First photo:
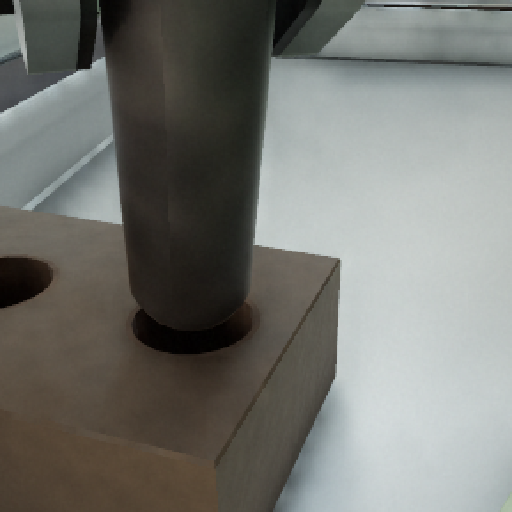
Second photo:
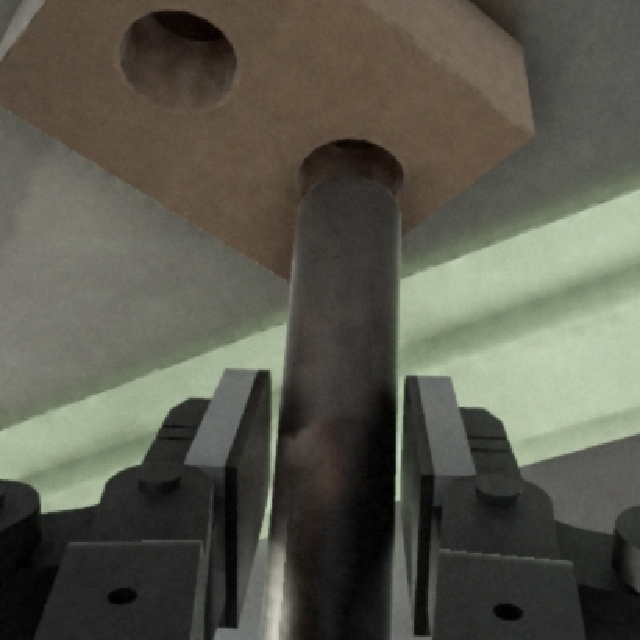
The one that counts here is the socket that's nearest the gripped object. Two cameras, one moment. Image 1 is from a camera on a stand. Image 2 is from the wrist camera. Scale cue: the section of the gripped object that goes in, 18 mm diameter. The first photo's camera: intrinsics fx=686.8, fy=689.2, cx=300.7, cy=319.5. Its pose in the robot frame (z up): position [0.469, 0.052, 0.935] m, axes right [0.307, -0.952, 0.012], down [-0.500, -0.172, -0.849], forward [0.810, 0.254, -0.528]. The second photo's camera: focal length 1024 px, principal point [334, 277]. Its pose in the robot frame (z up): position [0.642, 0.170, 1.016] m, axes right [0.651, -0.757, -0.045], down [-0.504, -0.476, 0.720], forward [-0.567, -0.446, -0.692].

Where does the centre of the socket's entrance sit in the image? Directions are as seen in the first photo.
[193, 319]
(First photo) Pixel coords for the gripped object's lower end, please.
[191, 294]
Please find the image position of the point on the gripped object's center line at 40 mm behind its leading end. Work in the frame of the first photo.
[189, 37]
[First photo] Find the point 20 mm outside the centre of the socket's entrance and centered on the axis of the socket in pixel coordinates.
[183, 198]
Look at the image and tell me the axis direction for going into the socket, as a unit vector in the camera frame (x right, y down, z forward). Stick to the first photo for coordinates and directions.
[-0.01, 0.85, 0.53]
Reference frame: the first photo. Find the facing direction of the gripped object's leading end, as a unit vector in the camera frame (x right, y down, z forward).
[-0.11, 0.67, 0.73]
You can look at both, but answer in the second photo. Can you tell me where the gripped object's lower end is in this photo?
[349, 198]
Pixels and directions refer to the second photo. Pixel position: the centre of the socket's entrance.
[351, 181]
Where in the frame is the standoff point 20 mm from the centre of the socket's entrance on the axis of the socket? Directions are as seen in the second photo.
[347, 262]
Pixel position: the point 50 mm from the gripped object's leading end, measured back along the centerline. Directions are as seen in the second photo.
[334, 480]
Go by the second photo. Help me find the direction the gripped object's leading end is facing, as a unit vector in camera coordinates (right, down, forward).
[0.05, -0.89, 0.46]
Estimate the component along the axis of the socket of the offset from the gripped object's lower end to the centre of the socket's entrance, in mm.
4.6 mm
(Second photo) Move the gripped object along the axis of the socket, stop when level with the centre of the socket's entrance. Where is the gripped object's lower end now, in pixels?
[350, 181]
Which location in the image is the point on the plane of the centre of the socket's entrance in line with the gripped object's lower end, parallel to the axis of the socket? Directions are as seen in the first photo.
[193, 319]
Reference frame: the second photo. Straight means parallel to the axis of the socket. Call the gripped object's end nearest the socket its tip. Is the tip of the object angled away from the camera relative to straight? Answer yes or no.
no
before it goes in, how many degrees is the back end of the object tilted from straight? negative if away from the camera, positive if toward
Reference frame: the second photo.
-16°
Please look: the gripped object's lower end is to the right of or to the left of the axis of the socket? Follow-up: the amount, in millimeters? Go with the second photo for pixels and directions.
left, 0.1 mm
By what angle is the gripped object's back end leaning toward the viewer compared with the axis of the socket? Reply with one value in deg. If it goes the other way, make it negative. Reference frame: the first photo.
16
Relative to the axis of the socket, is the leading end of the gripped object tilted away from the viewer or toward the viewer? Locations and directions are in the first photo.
away
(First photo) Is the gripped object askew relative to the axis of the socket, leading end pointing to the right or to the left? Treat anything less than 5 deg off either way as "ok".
ok
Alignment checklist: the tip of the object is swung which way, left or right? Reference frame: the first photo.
left
